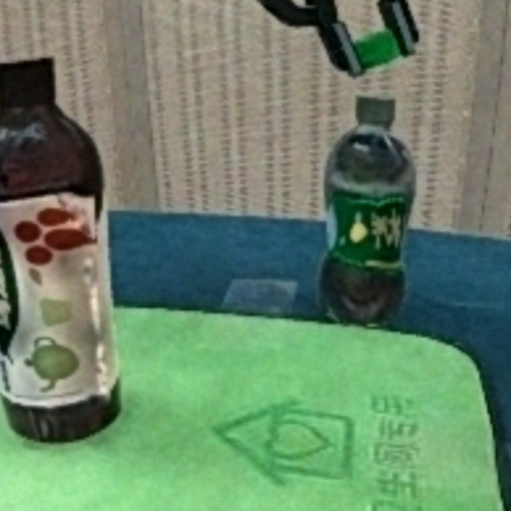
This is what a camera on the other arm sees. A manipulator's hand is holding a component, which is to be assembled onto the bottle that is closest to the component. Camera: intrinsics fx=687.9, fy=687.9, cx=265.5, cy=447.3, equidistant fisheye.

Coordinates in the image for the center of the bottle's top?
(376, 96)

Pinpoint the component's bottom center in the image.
(379, 62)

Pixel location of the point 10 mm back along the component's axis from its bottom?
(373, 48)

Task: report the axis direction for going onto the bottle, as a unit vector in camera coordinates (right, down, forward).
[-0.02, 0.81, 0.59]

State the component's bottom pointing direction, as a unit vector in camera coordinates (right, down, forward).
[0.42, 0.71, 0.56]

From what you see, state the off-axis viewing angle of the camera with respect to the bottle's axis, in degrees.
84

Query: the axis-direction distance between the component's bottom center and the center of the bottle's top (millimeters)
23.0

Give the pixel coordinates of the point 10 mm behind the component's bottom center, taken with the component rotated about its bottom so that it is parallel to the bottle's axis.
(380, 47)

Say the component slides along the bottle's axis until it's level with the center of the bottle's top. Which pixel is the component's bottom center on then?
(376, 96)

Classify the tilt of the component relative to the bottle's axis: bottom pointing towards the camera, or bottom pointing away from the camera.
Away

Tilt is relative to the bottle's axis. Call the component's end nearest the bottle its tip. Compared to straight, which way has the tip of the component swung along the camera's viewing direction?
Away from the camera
